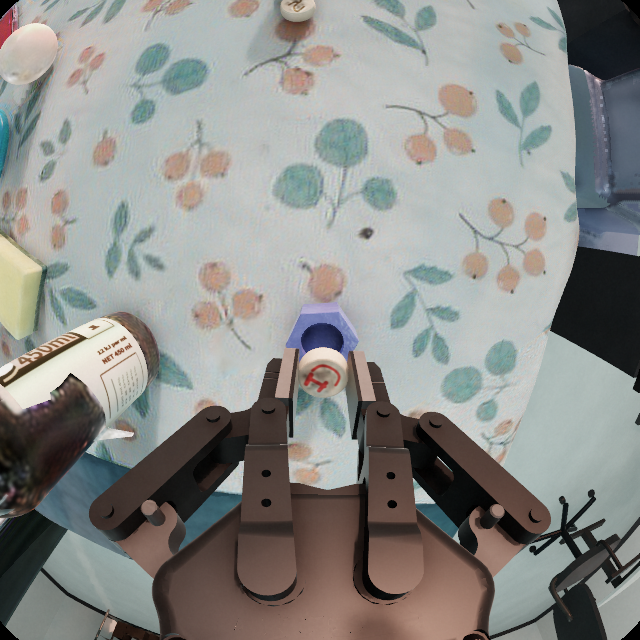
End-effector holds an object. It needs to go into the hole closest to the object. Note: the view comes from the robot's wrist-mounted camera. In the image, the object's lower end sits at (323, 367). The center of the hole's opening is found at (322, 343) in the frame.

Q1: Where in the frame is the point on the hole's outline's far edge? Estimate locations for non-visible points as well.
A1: (322, 363)
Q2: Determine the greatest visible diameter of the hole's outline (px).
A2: 44
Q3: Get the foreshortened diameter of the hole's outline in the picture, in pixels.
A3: 41
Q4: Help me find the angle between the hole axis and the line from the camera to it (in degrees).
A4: 21
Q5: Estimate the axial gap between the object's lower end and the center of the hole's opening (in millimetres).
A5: 32
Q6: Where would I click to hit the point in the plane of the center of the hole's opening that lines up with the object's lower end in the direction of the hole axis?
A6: (323, 344)
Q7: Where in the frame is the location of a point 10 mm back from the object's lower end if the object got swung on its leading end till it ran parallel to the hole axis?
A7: (323, 376)
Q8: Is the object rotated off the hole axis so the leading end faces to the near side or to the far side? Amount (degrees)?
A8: 9° to the near side
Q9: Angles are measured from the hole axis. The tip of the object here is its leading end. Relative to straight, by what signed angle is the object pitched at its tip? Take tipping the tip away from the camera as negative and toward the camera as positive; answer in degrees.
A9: +9°
